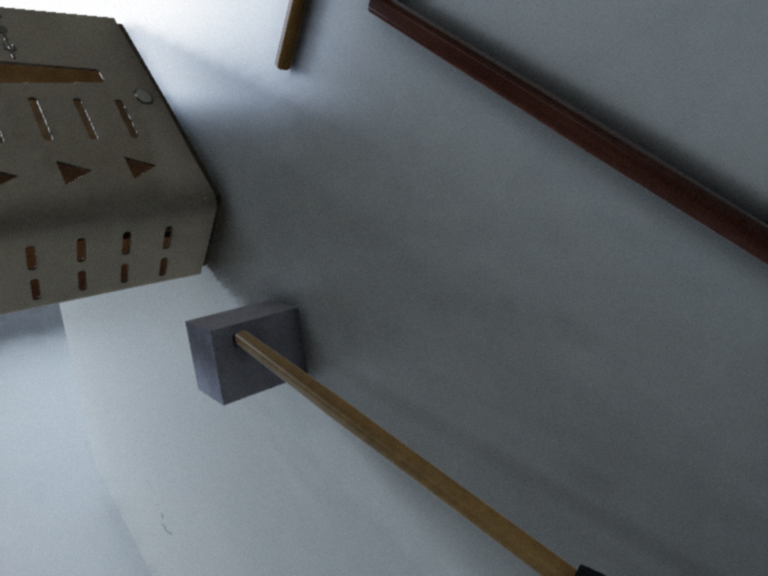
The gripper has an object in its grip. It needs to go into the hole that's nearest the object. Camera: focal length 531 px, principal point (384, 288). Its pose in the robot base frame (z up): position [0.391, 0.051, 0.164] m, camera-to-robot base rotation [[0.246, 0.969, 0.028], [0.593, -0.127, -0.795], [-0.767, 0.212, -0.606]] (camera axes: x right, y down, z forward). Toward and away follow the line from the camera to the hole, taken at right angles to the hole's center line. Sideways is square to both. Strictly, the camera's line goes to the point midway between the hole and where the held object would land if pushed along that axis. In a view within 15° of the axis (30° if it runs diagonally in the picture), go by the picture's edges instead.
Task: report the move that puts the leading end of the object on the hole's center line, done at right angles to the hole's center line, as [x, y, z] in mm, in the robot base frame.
[4.5, -1.0, -4.5]
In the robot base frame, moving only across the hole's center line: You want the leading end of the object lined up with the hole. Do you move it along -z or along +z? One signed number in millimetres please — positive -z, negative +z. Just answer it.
4.5
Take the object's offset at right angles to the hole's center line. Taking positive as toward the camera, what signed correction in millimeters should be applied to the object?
-6.3 mm
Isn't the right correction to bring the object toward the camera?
No
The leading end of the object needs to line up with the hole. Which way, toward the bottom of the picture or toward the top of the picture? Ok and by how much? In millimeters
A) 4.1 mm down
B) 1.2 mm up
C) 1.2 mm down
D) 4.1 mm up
C
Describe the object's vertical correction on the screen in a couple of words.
Move it down
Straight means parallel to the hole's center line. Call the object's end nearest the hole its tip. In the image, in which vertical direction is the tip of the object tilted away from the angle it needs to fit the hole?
Up
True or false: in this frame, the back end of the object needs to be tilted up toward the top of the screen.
True
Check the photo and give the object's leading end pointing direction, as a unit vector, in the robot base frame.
[-0.29, -0.95, -0.09]
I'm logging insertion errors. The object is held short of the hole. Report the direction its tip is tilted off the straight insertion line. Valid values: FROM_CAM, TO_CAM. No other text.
FROM_CAM
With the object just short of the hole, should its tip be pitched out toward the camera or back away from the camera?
Out toward the camera
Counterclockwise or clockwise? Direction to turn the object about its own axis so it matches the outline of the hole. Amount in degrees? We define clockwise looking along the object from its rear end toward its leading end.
clockwise, 8.3°
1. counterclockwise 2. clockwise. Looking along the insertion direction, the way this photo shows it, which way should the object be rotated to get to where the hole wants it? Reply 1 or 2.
2
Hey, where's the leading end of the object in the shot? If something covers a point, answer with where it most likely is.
(241, 337)
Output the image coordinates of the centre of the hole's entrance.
(240, 339)
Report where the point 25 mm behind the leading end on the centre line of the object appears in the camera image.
(261, 352)
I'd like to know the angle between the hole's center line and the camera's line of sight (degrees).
26.5°
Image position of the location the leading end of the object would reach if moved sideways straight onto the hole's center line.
(251, 343)
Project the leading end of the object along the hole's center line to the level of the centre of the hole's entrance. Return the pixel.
(230, 333)
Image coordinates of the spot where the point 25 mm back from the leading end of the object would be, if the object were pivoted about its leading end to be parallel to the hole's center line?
(265, 346)
